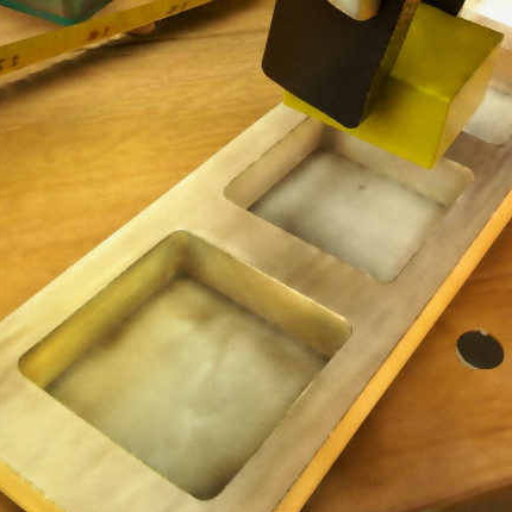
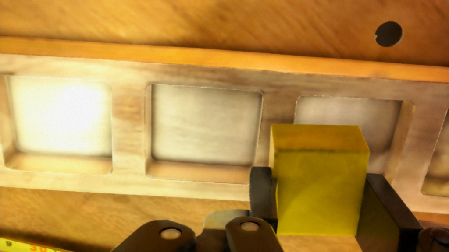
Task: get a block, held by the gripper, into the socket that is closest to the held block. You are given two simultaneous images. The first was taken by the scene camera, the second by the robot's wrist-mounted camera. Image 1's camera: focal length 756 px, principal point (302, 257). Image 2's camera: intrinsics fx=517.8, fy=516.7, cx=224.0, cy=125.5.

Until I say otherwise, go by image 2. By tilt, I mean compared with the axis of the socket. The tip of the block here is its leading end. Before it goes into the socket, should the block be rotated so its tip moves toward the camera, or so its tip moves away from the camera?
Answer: It should be rotated so its tip moves toward the camera.
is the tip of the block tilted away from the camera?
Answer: yes
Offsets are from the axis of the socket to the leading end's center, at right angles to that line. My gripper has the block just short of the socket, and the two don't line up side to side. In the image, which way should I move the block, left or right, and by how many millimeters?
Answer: Right, 13 mm
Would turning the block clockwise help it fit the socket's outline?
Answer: Yes.
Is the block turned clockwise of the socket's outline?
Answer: No.
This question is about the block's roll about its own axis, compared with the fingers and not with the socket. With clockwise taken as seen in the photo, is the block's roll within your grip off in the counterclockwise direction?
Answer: Yes
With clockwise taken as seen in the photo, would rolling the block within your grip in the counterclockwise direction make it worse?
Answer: Yes
